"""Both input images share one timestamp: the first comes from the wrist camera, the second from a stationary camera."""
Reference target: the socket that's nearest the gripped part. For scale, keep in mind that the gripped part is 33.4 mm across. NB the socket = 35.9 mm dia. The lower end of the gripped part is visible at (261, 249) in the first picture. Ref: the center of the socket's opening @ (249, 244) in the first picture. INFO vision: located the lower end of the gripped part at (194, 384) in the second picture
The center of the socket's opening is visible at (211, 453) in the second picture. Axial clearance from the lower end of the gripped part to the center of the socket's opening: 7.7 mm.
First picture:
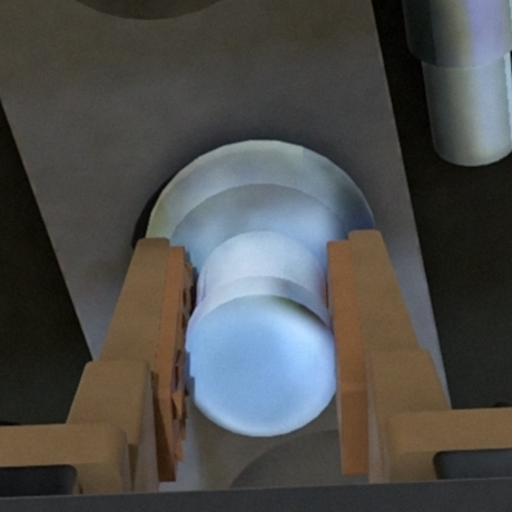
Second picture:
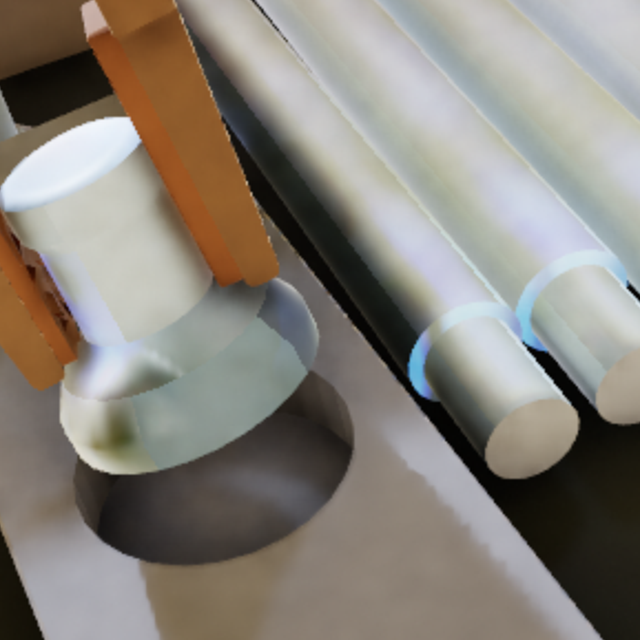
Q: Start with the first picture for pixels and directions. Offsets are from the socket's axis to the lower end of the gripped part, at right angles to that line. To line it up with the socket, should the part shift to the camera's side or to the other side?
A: the other side
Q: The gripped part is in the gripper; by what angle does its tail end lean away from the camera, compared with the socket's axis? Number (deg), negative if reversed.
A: -14
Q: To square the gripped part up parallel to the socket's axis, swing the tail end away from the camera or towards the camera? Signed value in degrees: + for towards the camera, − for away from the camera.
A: -14
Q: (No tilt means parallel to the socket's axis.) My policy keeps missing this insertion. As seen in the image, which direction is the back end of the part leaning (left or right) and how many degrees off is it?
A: Left, 7 degrees
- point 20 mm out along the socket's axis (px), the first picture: (274, 331)
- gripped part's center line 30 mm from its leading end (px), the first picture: (261, 353)
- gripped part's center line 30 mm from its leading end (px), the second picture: (82, 184)
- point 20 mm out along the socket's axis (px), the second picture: (171, 336)
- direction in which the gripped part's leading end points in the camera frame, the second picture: [0.44, 0.78, 0.45]
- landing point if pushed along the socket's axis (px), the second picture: (209, 427)
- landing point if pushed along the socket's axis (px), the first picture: (252, 217)
